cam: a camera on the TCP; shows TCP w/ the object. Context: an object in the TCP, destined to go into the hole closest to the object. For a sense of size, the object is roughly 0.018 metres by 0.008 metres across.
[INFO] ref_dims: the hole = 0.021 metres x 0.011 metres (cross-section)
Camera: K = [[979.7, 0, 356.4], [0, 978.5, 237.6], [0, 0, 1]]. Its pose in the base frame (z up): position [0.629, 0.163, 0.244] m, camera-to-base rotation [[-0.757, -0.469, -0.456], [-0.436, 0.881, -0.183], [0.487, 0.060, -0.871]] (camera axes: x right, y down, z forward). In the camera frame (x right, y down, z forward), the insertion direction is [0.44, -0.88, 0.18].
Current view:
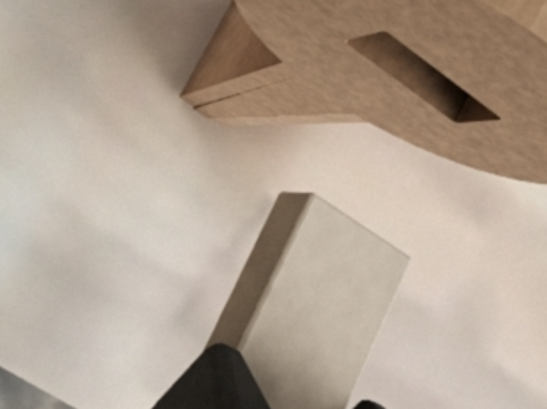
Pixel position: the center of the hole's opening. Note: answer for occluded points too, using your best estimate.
[422, 80]
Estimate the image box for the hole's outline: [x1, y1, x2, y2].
[343, 30, 502, 123]
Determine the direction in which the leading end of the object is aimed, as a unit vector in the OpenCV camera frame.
[0.40, -0.89, 0.23]
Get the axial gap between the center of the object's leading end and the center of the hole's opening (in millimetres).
22.0 mm
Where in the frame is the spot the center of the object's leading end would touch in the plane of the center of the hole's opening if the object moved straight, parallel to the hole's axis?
[419, 79]
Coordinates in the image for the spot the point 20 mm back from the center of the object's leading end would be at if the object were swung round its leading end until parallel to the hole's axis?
[277, 364]
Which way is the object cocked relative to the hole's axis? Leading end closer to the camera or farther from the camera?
Farther
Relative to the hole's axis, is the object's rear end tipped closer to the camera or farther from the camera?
Closer
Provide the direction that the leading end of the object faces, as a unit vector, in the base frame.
[0.00, -1.00, -0.06]
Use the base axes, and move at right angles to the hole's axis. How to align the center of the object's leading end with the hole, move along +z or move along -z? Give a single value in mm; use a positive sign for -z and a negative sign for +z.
-0.5
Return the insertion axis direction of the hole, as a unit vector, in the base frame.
[0.00, -1.00, 0.00]
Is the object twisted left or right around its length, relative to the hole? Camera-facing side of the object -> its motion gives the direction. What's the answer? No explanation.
Right
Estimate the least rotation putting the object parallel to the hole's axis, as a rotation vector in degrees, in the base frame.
[-3, 0, 0]
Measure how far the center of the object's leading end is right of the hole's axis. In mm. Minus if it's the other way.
-0.4
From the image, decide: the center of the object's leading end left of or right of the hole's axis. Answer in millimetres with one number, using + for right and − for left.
-0.4
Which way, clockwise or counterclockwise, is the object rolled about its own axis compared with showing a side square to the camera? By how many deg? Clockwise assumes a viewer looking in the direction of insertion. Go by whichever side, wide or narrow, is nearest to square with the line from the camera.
Clockwise, 33°
